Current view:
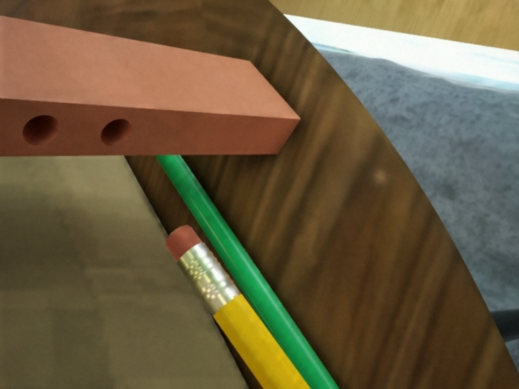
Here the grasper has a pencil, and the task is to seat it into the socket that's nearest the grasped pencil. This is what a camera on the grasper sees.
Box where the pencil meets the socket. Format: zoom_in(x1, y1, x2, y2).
zoom_in(0, 90, 290, 380)
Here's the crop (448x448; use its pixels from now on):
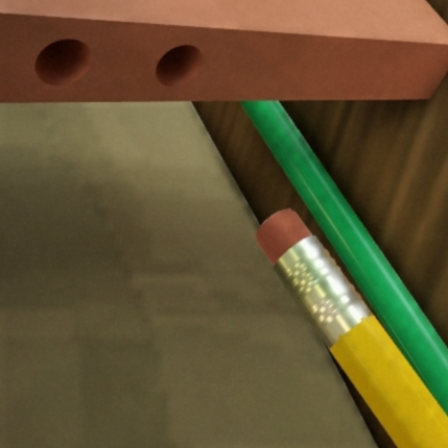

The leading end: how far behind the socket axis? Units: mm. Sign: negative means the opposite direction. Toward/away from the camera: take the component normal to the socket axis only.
-0.2

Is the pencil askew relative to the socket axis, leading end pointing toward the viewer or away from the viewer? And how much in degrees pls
12° toward

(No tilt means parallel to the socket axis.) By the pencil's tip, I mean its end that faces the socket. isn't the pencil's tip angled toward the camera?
yes

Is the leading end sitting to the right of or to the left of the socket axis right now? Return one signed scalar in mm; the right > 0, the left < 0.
0.3

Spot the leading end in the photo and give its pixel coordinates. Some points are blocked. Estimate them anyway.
[271, 220]

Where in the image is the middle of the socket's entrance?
[179, 66]

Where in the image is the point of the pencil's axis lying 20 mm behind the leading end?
[358, 341]

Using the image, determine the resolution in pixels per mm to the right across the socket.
6.5

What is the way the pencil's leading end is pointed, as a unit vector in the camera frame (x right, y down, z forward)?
[-0.60, -0.75, 0.26]

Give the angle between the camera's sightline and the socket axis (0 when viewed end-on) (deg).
46

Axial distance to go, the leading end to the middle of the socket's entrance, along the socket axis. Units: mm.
32.9 mm

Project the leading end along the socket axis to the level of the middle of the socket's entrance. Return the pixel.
[181, 64]
